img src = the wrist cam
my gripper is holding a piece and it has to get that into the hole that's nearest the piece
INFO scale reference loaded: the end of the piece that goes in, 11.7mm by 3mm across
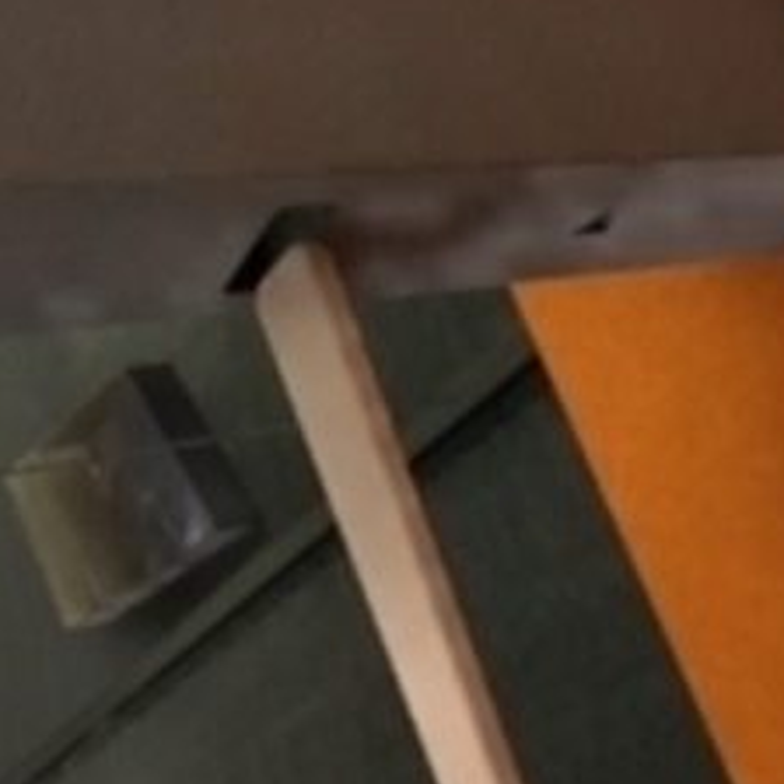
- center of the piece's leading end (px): [284, 262]
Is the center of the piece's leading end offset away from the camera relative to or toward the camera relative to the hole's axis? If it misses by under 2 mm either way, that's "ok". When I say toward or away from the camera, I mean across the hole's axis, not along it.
away
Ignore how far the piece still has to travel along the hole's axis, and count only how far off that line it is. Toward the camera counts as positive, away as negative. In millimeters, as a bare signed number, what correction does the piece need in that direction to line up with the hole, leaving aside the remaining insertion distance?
3
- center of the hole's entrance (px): [279, 250]
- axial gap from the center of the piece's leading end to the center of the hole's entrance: 0 mm
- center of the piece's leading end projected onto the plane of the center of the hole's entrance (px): [284, 261]
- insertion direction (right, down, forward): [-0.33, -0.79, 0.51]
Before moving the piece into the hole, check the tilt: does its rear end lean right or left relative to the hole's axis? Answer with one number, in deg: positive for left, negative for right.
1
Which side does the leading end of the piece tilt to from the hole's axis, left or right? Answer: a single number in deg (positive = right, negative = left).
1
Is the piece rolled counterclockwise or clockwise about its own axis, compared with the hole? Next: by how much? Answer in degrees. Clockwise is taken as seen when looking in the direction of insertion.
clockwise, 3 degrees
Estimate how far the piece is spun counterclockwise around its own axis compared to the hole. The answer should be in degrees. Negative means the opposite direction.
-3
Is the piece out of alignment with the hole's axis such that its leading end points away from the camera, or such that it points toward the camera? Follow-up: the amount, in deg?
0 degrees
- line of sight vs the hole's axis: 63 degrees
